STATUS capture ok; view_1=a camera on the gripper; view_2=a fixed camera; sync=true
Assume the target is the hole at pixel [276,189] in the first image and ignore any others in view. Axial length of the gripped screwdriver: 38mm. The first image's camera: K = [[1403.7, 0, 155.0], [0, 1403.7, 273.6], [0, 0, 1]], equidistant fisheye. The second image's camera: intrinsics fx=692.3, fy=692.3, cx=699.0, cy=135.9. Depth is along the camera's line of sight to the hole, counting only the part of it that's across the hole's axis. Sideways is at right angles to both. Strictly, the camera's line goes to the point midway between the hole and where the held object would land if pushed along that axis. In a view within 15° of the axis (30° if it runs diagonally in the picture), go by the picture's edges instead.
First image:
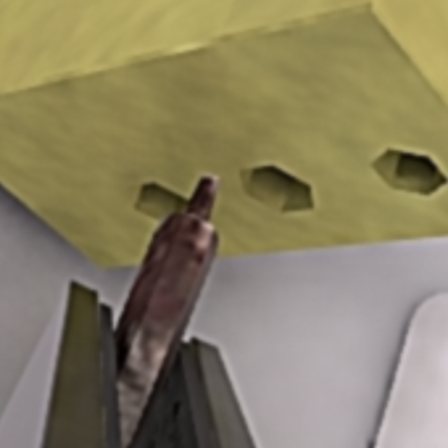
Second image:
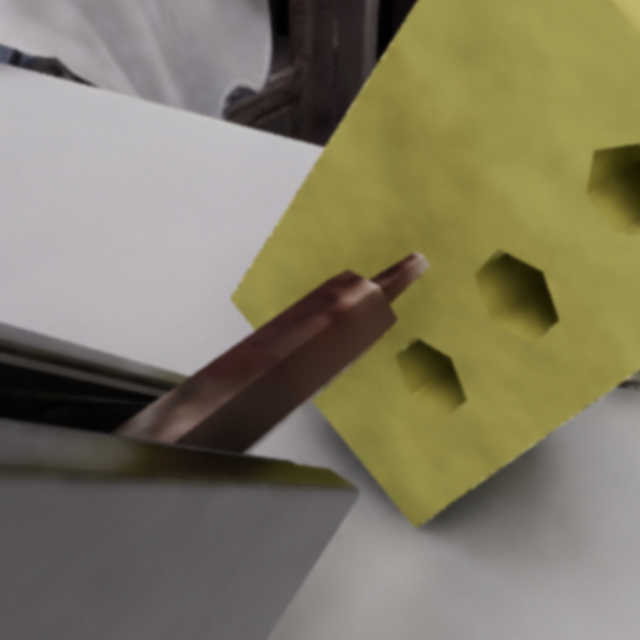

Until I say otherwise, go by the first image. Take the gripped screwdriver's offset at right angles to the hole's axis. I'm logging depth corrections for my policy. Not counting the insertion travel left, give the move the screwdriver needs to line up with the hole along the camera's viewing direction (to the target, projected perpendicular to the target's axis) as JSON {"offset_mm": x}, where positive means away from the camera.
{"offset_mm": 4.6}
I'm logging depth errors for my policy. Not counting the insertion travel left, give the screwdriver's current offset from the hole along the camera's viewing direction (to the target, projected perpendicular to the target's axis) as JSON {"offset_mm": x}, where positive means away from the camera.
{"offset_mm": -4.6}
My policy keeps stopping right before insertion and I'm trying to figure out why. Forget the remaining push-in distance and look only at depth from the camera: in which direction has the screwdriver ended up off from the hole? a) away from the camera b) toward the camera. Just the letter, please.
b
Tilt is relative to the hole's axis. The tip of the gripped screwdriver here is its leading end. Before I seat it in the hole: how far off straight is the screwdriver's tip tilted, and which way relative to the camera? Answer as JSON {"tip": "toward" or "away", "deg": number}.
{"tip": "toward", "deg": 9}
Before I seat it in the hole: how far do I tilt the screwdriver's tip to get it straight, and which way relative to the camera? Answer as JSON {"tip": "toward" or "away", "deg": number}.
{"tip": "away", "deg": 9}
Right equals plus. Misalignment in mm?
-8.5 mm
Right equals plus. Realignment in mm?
8.5 mm
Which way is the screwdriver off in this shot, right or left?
It's off to the left.
